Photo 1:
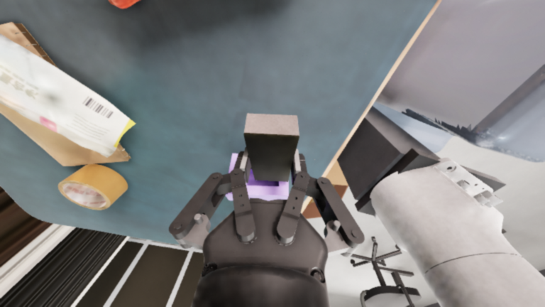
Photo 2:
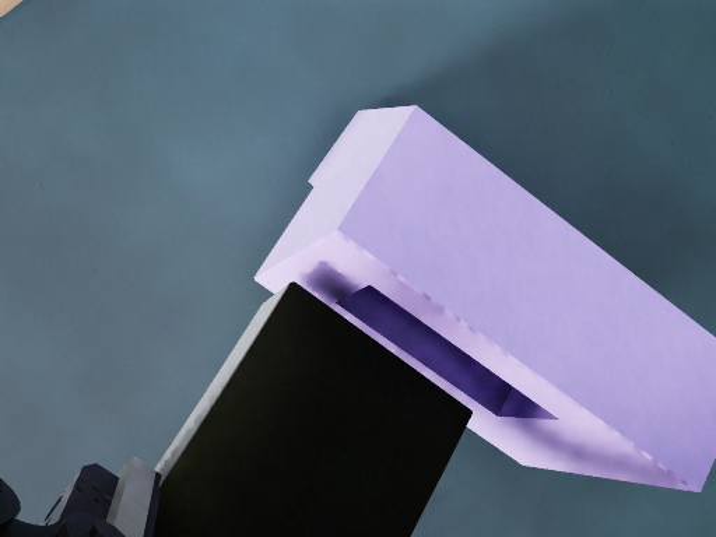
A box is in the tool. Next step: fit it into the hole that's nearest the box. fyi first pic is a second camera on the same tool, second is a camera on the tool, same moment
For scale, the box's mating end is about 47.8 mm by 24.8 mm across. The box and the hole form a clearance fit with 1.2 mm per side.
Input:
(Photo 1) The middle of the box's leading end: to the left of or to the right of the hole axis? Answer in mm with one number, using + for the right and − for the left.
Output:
15
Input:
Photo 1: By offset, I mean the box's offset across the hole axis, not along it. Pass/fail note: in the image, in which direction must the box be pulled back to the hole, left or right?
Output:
Left
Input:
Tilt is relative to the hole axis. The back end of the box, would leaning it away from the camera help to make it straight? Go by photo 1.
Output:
Yes
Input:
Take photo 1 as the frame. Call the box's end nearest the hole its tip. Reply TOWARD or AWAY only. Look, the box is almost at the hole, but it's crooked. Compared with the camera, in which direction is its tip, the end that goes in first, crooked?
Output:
AWAY
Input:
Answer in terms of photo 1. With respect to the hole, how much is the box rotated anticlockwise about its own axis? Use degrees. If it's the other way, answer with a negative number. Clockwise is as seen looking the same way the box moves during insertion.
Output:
-1.2
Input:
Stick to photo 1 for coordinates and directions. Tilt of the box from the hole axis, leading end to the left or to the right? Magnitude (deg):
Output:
0.5° left
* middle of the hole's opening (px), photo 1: (262, 177)
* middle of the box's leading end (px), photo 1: (272, 173)
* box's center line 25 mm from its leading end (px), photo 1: (272, 165)
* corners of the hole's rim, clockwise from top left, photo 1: (246, 168), (279, 169), (278, 186), (244, 185)
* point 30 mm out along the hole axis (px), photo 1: (260, 167)
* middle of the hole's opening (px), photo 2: (439, 356)
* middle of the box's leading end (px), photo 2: (363, 352)
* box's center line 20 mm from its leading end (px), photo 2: (315, 431)
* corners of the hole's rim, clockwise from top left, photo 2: (329, 298), (370, 284), (560, 419), (497, 416)
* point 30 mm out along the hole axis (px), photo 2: (371, 477)
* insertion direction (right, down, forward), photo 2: [0.50, -0.81, 0.30]
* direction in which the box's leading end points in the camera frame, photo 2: [0.50, -0.79, 0.36]
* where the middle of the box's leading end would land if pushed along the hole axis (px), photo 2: (381, 321)
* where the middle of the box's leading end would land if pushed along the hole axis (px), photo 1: (272, 175)
